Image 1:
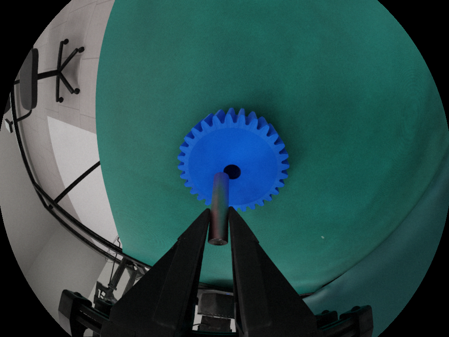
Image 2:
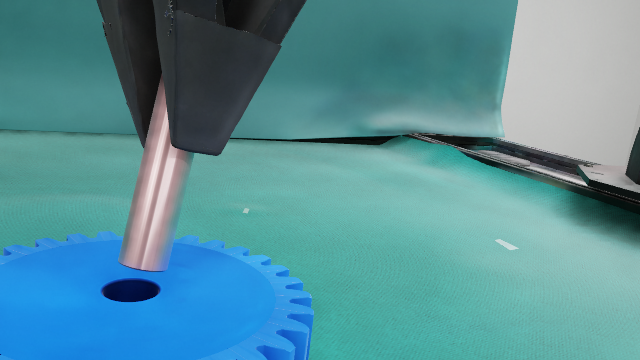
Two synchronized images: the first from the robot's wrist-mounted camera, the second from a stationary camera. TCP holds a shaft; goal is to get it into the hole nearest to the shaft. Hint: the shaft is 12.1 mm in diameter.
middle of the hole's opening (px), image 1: (232, 172)
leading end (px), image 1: (221, 177)
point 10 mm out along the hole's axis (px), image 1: (231, 178)
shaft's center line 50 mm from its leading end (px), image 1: (218, 237)
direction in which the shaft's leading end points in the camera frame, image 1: [0.03, -0.70, 0.72]
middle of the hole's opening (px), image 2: (131, 289)
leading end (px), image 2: (142, 266)
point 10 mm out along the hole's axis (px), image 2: (132, 254)
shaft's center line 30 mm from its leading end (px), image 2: (169, 149)
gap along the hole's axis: 1.0 cm
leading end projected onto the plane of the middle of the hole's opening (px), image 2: (140, 301)
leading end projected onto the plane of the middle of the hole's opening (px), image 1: (223, 170)

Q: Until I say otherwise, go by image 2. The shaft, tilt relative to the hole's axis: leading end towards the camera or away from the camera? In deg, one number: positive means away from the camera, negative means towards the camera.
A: -10.1

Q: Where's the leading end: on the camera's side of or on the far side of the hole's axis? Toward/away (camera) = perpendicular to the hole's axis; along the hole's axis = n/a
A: camera's side

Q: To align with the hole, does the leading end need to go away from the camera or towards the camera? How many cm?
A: away, 0.7 cm

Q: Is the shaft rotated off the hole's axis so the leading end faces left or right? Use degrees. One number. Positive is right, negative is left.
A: -10.0

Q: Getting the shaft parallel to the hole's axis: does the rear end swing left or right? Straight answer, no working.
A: left

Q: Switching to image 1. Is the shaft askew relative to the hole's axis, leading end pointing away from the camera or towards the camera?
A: towards

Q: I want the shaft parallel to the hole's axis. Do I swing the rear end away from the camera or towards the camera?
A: towards
